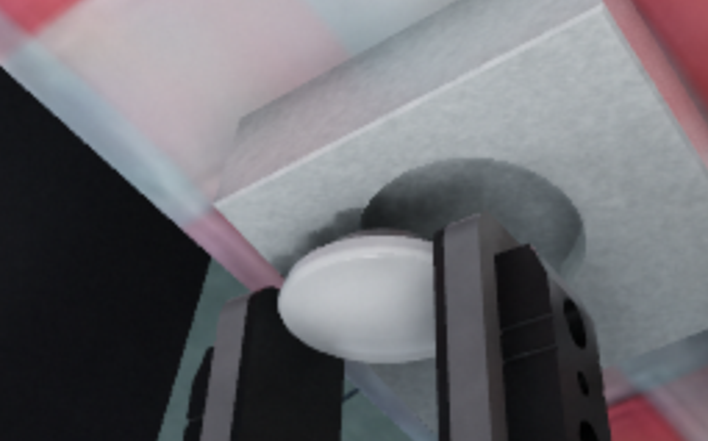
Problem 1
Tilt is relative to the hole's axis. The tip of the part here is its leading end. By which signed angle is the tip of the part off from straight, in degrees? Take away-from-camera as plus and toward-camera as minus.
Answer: -14°
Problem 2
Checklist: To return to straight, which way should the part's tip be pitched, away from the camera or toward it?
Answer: The tip should be pitched 14° away from the camera.
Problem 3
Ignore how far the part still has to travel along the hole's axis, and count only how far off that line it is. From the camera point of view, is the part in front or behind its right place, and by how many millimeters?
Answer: Behind, 2.1 mm
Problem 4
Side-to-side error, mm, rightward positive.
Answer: -12.3 mm
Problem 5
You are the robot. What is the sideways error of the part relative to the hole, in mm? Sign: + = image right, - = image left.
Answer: -12.3 mm
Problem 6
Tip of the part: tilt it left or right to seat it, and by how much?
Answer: Right by 3°
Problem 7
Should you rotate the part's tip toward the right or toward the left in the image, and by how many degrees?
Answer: Toward the right, 3°
